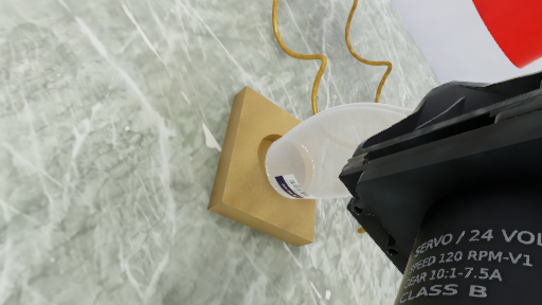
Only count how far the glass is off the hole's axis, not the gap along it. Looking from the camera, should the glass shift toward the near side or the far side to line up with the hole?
Far side
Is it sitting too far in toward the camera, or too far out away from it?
Too far in toward the camera
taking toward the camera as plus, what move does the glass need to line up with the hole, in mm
-11.1 mm
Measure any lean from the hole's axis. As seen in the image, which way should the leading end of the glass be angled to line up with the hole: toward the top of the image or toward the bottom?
bottom
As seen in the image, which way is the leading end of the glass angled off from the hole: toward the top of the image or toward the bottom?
top
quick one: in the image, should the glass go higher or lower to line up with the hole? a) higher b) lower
a
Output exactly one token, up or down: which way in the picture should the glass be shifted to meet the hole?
up
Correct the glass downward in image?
No
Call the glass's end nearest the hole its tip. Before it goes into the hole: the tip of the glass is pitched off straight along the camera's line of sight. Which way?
Away from the lens
